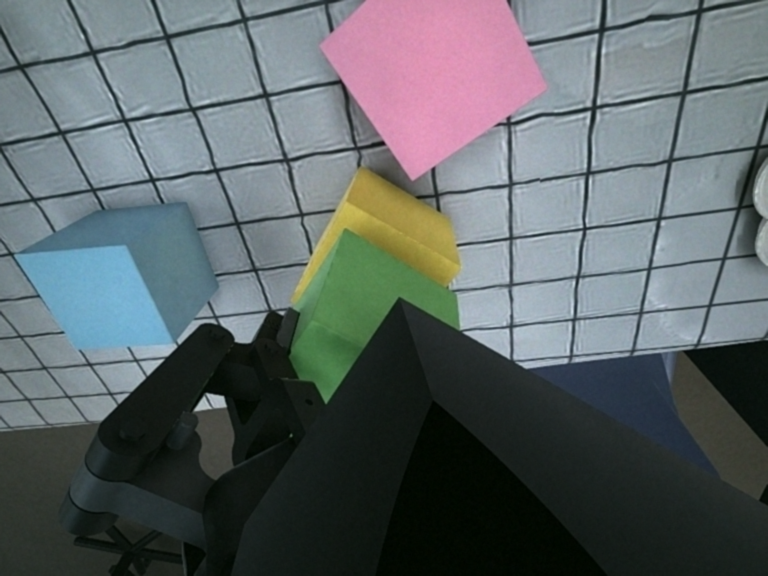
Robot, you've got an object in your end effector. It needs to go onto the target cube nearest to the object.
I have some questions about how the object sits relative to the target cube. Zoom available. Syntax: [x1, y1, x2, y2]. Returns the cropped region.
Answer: [180, 110, 500, 430]
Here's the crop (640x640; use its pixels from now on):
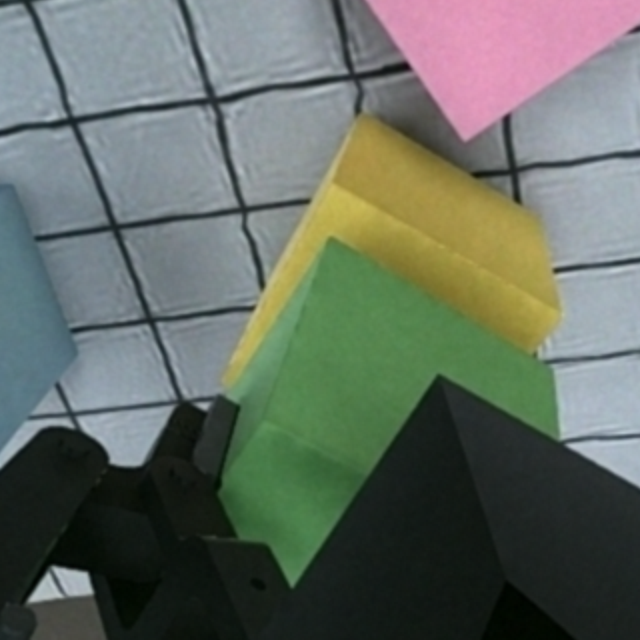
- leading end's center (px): (376, 390)
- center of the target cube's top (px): (385, 352)
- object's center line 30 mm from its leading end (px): (362, 463)
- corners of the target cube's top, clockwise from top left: (330, 182), (566, 317), (429, 487), (218, 384)
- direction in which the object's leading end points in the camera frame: [0.09, -0.58, 0.81]
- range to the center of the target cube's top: 22.0 cm
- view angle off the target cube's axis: 32°
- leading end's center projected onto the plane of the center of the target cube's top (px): (378, 381)
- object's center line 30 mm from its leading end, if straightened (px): (365, 457)

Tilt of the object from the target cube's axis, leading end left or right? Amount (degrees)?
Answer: right, 1°

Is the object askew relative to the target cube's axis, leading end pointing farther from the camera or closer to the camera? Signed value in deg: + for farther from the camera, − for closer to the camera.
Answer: -4

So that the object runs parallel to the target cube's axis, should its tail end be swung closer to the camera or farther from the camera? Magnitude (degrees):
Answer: closer, 4°

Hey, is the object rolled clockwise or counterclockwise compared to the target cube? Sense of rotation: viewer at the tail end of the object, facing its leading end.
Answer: clockwise

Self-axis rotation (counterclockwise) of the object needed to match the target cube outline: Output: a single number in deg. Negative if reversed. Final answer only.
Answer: 2

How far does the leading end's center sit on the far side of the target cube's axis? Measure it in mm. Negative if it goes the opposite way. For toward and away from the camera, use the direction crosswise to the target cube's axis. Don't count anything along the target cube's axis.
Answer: 10

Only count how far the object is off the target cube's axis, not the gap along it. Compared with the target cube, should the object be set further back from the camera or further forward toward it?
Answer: Further forward

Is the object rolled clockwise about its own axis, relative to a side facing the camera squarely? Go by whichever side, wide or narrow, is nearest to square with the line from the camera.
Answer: yes
